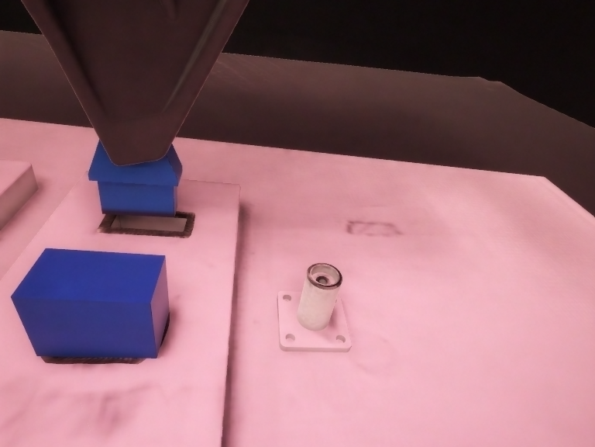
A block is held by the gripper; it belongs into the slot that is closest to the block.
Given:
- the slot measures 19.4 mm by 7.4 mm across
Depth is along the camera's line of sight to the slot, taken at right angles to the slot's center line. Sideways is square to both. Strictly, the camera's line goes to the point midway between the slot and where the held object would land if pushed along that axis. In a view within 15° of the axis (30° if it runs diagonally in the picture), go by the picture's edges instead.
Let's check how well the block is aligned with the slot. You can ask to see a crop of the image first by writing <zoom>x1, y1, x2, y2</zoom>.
<zoom>30, 110, 190, 270</zoom>
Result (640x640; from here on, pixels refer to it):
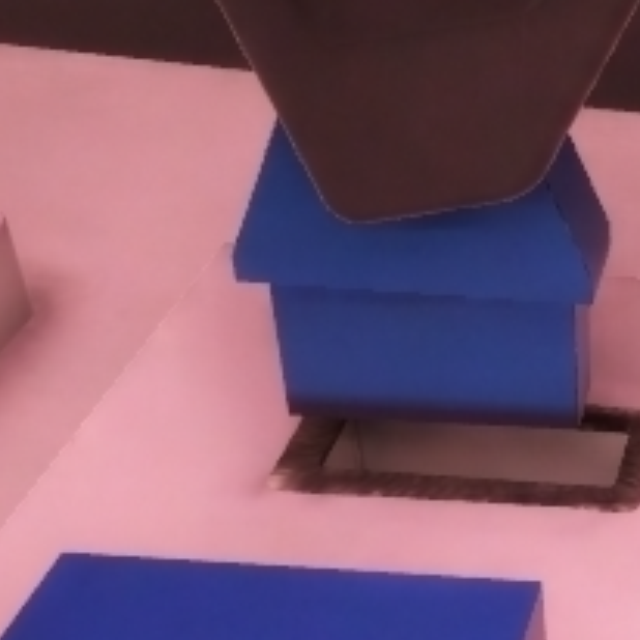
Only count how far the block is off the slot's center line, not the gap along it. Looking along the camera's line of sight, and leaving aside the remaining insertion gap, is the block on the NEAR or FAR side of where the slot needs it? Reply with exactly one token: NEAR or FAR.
FAR
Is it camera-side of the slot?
No.
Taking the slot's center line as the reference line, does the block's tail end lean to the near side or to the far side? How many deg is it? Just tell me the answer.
4.7 degrees to the far side
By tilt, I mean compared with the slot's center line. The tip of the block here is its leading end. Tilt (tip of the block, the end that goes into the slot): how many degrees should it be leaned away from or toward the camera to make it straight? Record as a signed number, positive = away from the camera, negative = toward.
4.7°
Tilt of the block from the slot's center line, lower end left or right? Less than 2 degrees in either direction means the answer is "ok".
ok
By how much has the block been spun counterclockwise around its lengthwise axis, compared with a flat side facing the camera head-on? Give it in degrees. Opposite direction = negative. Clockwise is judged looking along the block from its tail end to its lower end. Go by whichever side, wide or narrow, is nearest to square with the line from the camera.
-13.7
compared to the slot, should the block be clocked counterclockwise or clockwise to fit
clockwise
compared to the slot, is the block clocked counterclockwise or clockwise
counterclockwise
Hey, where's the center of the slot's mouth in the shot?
(480, 445)
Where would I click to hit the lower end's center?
(446, 398)
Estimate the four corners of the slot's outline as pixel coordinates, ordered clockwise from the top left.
(348, 403), (632, 425), (615, 488), (314, 467)
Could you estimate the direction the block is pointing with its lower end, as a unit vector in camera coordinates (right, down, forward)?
[-0.15, 0.85, 0.51]
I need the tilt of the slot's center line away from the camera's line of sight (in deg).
53.5
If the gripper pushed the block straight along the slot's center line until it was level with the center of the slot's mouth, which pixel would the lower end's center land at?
(449, 427)
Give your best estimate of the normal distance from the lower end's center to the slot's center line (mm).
3.1
